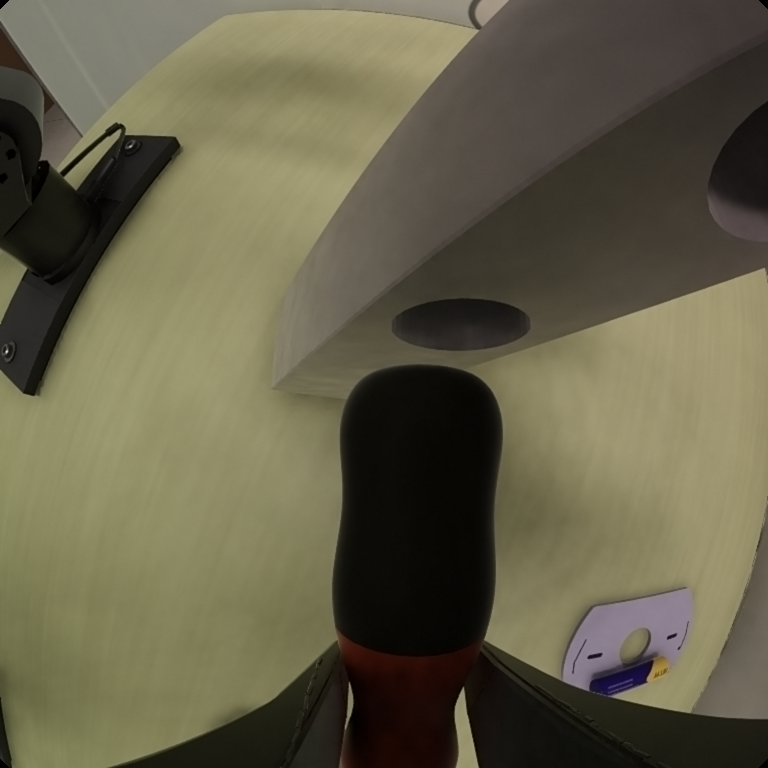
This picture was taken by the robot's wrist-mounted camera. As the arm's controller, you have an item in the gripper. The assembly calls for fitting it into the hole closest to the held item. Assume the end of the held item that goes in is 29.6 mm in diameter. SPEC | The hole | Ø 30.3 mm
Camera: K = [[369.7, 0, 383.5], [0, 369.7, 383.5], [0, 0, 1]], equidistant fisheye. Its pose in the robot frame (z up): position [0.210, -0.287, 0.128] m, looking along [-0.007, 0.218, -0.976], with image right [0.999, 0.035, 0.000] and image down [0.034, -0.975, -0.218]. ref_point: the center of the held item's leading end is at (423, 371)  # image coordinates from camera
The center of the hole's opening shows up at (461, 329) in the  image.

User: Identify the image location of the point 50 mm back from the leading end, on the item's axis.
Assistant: (410, 629)
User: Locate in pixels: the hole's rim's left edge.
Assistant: (391, 330)
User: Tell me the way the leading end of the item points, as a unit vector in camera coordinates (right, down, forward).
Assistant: [0.05, -0.98, 0.19]
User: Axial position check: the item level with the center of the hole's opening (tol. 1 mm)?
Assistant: No
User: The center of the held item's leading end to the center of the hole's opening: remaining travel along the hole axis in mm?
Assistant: 11.4 mm
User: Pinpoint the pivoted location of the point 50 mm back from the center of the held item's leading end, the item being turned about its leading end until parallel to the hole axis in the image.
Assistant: (414, 631)
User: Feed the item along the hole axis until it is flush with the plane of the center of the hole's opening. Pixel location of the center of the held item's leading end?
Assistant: (423, 315)
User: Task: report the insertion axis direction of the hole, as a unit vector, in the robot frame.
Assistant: [0.00, 1.00, 0.00]
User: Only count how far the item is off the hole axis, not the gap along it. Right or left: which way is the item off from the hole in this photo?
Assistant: It's off to the left.
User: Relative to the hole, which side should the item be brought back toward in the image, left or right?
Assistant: Right
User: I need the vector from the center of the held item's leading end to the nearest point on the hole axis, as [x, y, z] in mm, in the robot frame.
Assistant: [8.8, 0.0, -6.3]
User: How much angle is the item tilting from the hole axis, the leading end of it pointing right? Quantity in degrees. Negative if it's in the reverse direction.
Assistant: 1
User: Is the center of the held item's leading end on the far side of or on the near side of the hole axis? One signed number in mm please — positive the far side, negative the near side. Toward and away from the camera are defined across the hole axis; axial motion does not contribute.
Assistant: -7.6
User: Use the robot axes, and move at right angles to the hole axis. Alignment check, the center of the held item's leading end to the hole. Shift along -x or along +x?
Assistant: +x
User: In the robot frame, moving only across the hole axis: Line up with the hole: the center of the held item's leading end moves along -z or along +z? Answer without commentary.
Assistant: -z
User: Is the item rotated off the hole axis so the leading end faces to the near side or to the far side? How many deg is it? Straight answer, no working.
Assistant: Near side, 1 deg
